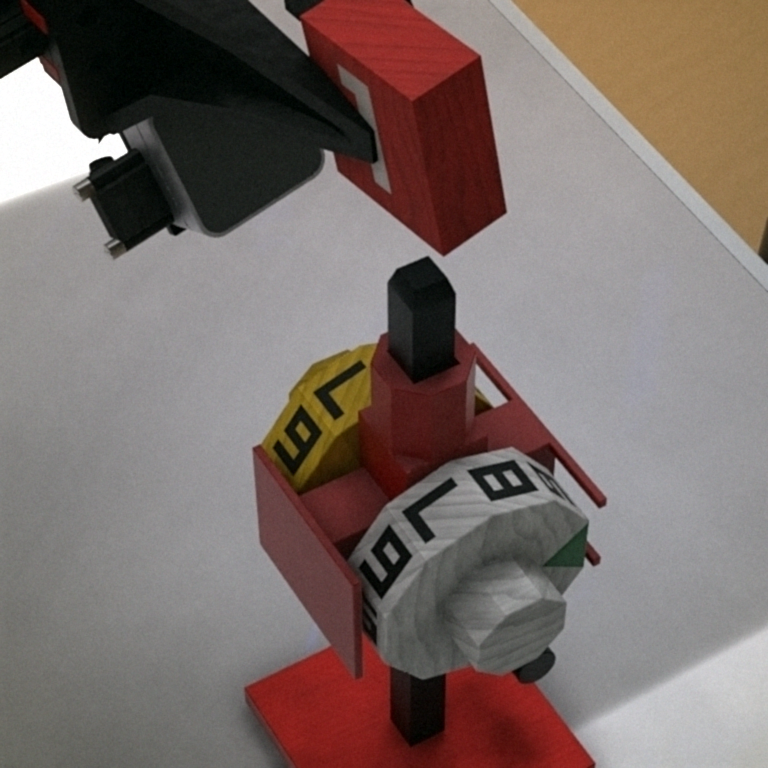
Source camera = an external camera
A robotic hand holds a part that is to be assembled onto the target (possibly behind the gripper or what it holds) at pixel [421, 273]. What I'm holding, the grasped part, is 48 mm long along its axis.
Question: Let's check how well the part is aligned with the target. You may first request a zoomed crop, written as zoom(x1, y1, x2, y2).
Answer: zoom(290, 60, 590, 360)
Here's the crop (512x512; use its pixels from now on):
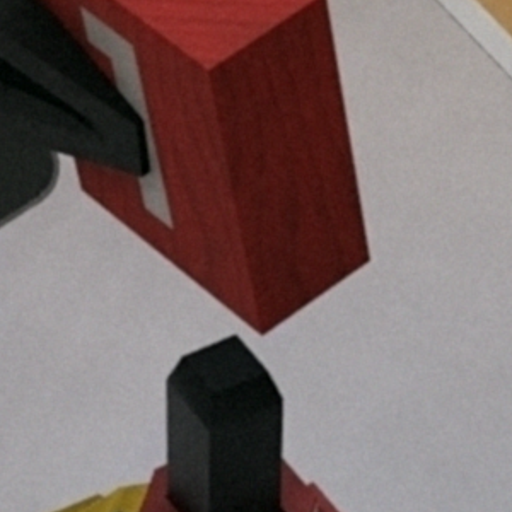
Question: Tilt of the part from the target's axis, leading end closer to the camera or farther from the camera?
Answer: farther
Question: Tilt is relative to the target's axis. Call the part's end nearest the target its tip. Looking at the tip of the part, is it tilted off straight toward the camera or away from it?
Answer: Away
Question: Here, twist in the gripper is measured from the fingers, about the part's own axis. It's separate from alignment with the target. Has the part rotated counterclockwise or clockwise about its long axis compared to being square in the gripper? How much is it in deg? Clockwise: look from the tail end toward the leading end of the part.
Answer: 0 degrees
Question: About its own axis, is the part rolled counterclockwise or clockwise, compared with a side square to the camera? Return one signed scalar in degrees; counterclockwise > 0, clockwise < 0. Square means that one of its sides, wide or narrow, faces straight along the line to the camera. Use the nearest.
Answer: 30
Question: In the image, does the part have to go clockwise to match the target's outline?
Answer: Yes.
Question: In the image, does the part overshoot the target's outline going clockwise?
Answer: No.
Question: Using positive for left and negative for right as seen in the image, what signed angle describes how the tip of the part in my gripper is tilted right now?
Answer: -9°
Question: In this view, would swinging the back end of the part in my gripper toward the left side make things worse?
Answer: Yes
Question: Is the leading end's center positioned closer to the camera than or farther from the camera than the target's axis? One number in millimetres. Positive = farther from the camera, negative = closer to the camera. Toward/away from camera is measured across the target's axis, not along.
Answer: 11.4
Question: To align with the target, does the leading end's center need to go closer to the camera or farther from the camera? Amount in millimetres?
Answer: 11.4 mm closer
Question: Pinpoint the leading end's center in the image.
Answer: (223, 225)
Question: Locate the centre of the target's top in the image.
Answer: (224, 364)
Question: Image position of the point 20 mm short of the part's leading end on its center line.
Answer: (201, 118)
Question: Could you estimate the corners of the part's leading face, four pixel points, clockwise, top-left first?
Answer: (80, 190), (187, 118), (372, 261), (262, 338)
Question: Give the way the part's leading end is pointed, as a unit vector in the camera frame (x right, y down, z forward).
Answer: [0.16, 0.63, 0.76]
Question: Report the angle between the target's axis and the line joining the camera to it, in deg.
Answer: 45
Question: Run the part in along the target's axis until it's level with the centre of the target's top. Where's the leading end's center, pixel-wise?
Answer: (223, 305)
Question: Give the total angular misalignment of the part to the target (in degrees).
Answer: 9
